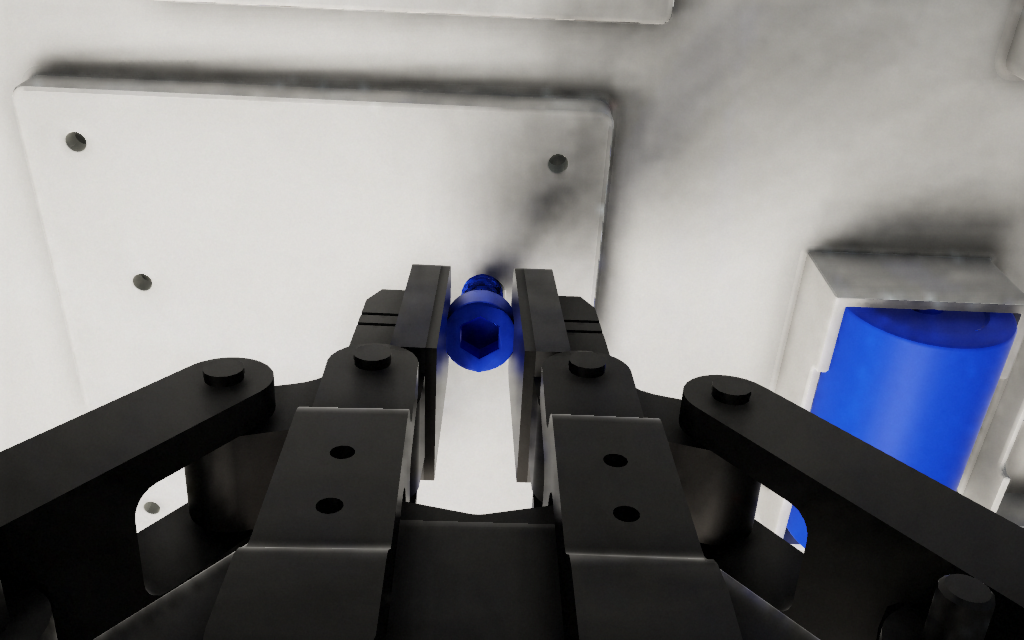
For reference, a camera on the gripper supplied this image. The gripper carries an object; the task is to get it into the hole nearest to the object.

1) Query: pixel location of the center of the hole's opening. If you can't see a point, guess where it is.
[483, 295]
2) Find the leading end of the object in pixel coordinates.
[482, 293]
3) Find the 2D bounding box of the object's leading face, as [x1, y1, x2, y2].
[461, 273, 502, 312]
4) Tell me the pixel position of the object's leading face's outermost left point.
[461, 292]
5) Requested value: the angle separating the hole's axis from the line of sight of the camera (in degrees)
29 degrees
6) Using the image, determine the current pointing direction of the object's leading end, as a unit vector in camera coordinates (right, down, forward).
[-0.01, -0.30, 0.95]
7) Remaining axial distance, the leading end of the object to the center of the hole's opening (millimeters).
3 mm
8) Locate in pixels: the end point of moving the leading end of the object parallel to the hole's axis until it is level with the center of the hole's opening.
[482, 286]
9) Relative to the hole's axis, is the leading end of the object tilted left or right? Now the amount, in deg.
0 degrees
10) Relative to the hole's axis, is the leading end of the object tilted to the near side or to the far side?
Far side
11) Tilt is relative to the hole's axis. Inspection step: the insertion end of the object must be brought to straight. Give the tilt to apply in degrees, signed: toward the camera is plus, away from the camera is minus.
13°
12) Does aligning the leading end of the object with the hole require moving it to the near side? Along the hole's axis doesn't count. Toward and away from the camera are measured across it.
No
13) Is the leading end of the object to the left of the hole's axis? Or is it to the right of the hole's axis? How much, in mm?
0 mm
